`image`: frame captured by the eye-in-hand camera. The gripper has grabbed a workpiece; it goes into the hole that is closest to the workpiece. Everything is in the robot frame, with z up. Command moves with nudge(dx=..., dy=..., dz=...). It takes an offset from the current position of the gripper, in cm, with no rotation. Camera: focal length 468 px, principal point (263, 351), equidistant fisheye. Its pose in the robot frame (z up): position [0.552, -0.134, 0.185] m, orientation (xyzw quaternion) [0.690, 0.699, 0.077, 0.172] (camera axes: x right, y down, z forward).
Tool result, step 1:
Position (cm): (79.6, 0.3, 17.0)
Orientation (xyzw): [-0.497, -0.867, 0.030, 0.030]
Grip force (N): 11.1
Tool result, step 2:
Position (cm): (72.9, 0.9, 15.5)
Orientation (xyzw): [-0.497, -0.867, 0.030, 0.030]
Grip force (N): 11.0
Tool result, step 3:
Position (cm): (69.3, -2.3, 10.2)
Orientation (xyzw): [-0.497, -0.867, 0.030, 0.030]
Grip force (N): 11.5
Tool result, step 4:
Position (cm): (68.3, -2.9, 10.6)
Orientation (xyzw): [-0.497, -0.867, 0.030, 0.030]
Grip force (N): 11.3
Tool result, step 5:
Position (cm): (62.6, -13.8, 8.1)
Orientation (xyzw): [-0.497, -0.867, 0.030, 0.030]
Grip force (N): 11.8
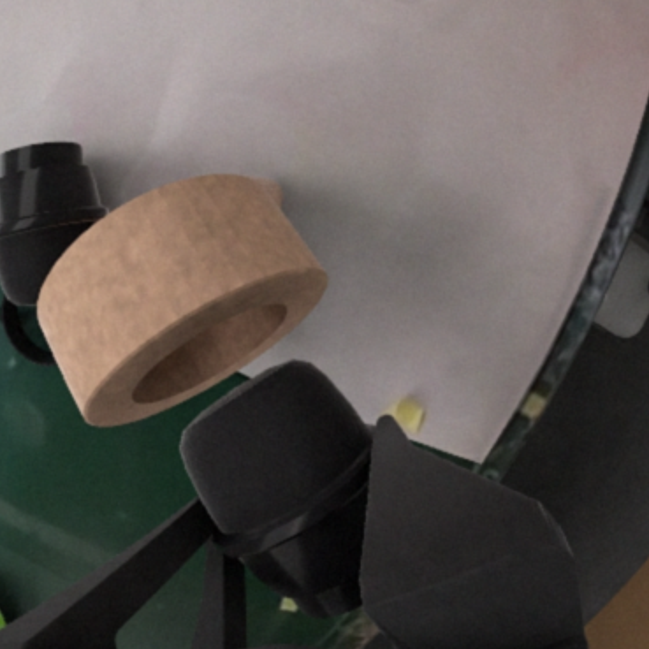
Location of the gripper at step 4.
(68.3, -2.9, 10.6)
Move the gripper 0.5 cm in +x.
nudge(dx=0.5, dy=0.0, dz=0.0)
